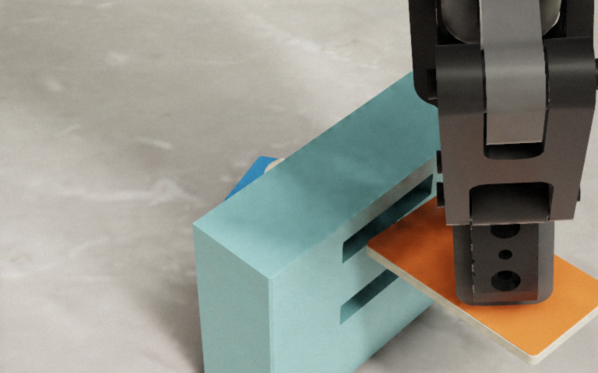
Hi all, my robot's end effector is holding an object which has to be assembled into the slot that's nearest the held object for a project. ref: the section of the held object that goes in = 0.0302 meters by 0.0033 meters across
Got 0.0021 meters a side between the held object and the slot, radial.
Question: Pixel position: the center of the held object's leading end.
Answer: (405, 219)

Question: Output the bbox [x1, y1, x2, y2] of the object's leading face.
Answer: [363, 188, 446, 253]

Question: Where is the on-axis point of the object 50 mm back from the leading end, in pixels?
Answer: (564, 321)

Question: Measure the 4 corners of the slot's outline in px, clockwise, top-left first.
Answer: (342, 242), (433, 173), (431, 194), (342, 264)

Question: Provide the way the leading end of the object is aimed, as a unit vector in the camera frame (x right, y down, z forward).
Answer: [-0.68, -0.45, 0.58]

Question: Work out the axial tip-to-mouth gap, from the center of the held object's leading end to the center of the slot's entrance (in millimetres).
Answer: 3 mm

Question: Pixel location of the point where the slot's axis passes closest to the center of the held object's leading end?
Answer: (397, 223)

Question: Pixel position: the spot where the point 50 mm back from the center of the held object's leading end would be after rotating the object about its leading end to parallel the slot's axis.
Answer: (570, 325)

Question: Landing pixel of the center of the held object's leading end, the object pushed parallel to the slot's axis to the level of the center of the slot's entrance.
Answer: (397, 214)

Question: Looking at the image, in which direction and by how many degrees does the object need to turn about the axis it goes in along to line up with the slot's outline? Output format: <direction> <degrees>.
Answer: counterclockwise 1.7

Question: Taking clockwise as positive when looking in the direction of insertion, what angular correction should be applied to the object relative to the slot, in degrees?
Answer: -1.7°

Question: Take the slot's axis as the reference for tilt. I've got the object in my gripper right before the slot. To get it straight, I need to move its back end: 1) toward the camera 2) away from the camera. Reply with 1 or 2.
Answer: 2

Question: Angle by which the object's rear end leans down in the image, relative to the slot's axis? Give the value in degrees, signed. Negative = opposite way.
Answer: -0.1

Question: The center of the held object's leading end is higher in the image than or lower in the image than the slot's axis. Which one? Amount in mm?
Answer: higher, 2 mm

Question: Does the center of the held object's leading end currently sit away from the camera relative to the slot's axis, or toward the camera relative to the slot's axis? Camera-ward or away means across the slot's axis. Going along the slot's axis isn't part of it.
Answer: away

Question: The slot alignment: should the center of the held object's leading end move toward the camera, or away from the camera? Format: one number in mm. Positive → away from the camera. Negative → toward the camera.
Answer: -3
